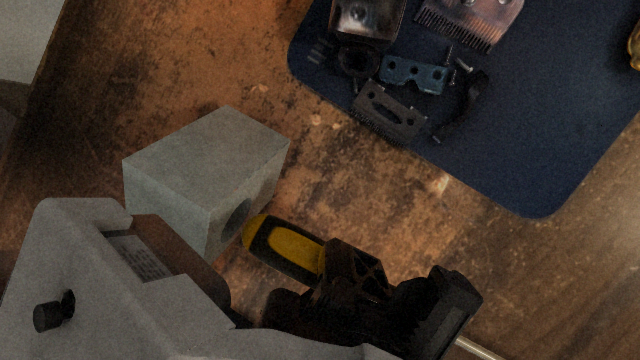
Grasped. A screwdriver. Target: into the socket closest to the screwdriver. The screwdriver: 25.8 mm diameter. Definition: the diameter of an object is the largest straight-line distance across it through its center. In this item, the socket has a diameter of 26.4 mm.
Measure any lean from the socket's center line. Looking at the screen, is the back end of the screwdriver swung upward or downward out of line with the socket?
upward

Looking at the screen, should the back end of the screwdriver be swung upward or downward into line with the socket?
downward

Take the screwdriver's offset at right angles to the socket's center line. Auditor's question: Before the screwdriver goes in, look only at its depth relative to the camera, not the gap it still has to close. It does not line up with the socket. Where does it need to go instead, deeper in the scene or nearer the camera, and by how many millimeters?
Nearer the camera, 9.8 mm

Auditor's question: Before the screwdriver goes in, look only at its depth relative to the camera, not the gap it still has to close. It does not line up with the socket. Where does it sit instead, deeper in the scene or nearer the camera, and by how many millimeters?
Deeper in the scene, 9.8 mm

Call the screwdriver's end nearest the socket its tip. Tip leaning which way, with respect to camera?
Toward the camera.
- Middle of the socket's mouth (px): (236, 220)
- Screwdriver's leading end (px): (244, 224)
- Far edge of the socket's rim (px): (242, 223)
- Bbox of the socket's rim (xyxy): [220, 197, 251, 243]
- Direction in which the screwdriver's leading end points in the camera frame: [-0.88, -0.47, 0.03]
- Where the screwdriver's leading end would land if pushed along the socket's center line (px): (241, 222)
